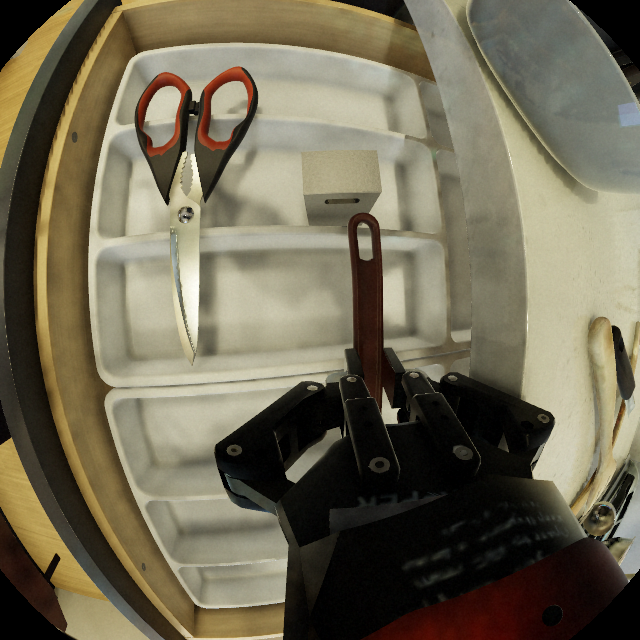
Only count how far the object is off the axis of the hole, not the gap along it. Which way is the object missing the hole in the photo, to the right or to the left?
It's missing it to the right.
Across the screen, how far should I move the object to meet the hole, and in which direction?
12 mm to the left
